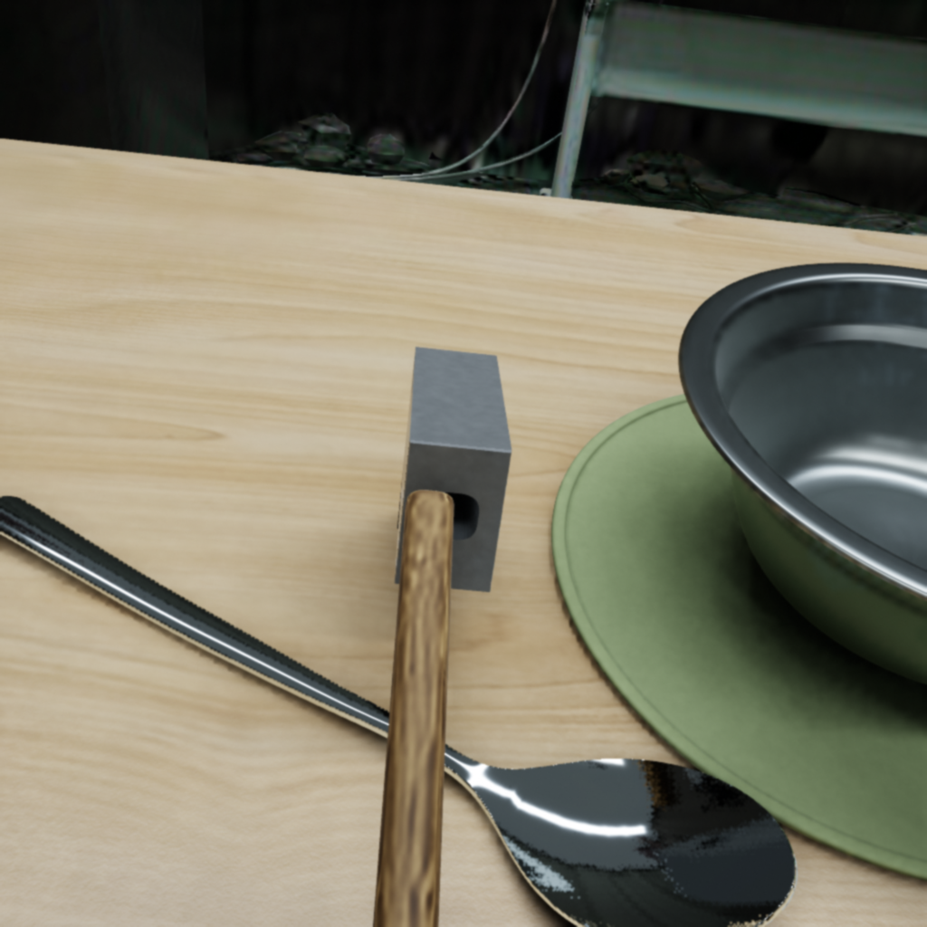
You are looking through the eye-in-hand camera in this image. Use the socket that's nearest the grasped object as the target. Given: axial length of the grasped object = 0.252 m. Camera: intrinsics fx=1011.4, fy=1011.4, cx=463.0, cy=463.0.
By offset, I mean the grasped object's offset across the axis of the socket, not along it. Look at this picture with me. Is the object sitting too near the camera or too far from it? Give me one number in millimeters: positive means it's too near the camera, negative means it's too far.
+15 mm

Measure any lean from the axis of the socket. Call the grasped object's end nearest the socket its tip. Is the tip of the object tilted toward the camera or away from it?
toward

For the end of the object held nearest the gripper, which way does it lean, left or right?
left

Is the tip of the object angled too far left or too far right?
Too far right

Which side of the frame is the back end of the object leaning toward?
Left

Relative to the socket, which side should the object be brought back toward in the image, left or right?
Right

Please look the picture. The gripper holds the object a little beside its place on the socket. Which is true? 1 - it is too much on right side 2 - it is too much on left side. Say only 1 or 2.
2
